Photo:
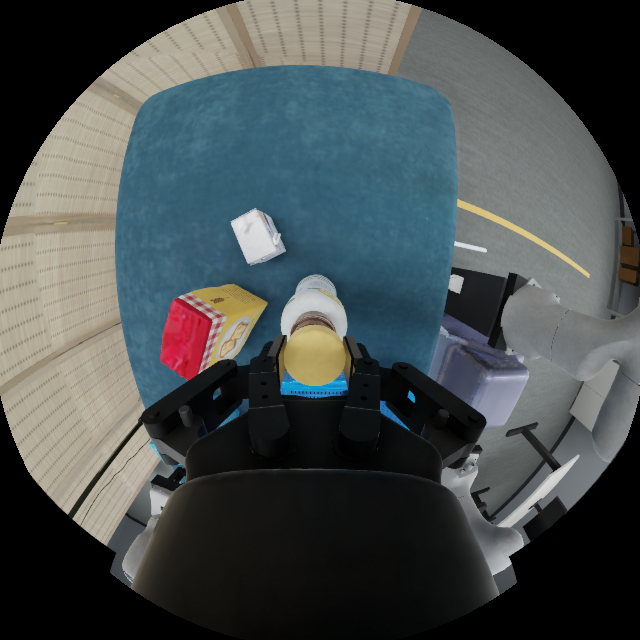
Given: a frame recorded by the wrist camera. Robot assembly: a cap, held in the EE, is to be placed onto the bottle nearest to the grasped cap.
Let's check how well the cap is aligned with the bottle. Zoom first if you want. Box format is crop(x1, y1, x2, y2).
crop(250, 290, 370, 410)
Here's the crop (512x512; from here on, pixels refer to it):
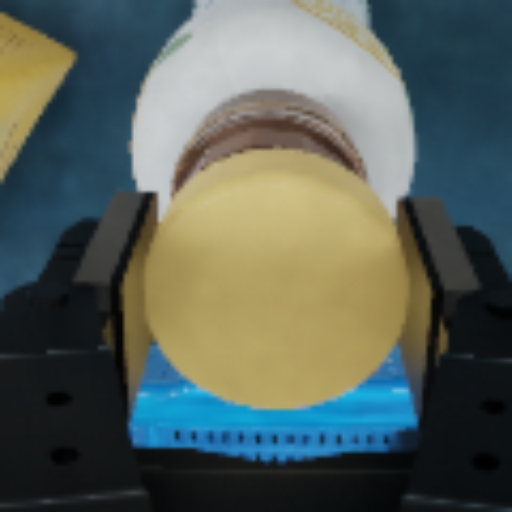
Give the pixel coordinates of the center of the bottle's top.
(268, 234)
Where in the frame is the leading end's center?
(276, 263)
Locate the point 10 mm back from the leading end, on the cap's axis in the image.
(275, 291)
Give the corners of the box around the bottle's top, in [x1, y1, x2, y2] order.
[174, 144, 362, 317]
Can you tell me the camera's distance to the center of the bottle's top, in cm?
17.6 cm
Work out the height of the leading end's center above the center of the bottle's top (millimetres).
18.8
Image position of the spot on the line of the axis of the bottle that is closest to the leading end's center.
(265, 280)
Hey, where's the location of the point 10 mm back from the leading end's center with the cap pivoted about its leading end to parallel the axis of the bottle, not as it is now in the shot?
(275, 291)
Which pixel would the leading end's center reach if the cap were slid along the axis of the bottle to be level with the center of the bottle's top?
(278, 219)
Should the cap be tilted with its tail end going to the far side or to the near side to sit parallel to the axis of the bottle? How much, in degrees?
0°
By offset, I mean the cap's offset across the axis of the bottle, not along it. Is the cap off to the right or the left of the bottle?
It's off to the right.
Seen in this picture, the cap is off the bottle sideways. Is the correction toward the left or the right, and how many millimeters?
Toward the left, 1.7 mm
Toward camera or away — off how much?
3.1 mm toward the camera.
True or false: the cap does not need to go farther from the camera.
False
